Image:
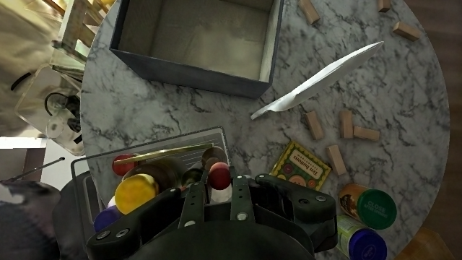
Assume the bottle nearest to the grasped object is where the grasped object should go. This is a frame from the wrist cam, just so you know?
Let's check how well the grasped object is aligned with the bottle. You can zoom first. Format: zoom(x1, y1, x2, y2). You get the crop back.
zoom(170, 100, 270, 200)
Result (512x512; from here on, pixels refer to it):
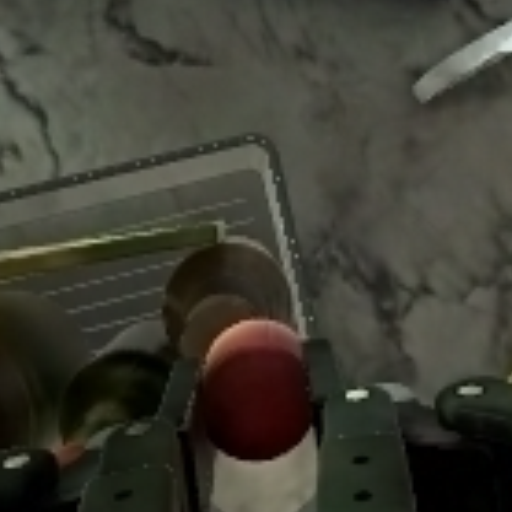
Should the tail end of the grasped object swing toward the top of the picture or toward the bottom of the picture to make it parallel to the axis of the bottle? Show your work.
Leading end at (257, 372)
10 mm back along its center line: (258, 388)
If it were straight, that would be at (258, 381)
The difference has a component of 7.2 px toward the bottom of the picture
At about 4.71 px/mm, that's 7.2 / 4.71 = 1.5 mm
Its tail end leans asin(1.5 / 10) = 9° that way, so its leading end points toward the top of the picture
Answer: up
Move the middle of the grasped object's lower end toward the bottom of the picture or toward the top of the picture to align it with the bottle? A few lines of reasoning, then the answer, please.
Leading end at (257, 372), bottle at (221, 342)
Gap along the axis ≈ 28.2 mm
Pushed straight on, it lands at (256, 350)
Its miss has a component of 8.6 px toward the bottom of the picture
Scale that way ≈ 3.81 px/mm
Offset = 8.6 / 3.81 = 2.3 mm
Answer: up
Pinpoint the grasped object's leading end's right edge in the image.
(312, 371)
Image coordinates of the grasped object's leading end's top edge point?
(258, 318)
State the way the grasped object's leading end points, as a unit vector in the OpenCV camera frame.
[-0.09, -0.07, 0.99]
